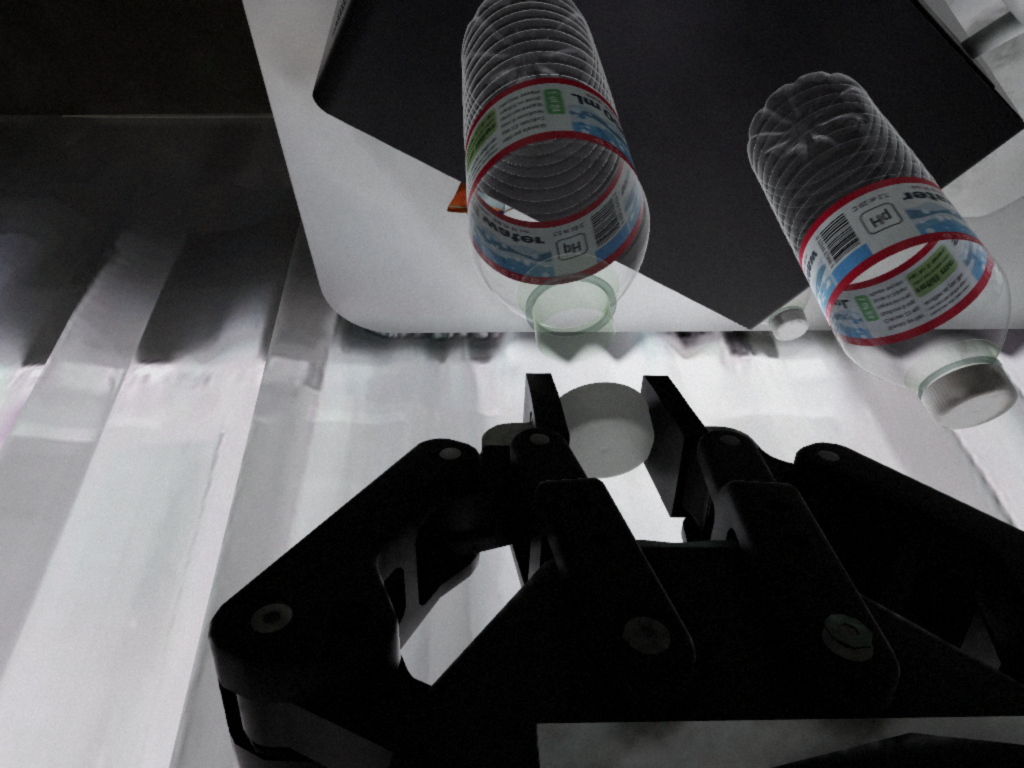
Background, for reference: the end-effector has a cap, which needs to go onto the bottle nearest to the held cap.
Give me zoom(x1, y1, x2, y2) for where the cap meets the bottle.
zoom(390, 180, 710, 500)
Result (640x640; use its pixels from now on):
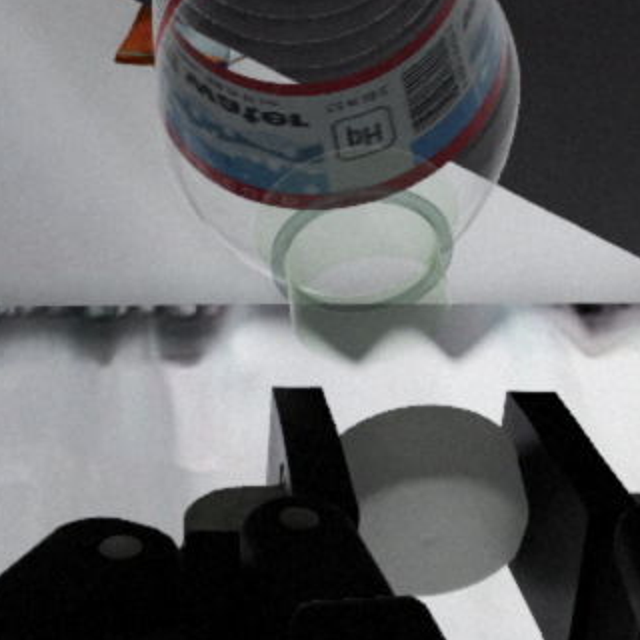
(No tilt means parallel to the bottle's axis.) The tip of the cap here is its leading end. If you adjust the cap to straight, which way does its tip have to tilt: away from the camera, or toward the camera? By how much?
Toward the camera, 7 degrees
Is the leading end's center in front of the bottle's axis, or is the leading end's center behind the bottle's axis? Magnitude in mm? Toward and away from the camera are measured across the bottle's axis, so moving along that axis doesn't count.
2 mm behind
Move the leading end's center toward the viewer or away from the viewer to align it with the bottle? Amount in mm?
2 mm toward
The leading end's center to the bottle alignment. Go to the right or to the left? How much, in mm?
2 mm left
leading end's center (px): (415, 475)
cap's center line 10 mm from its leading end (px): (426, 533)
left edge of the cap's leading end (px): (315, 491)
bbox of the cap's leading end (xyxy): [314, 404, 517, 538]
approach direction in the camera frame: [-0.06, -0.79, 0.61]
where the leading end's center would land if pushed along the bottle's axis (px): (378, 265)
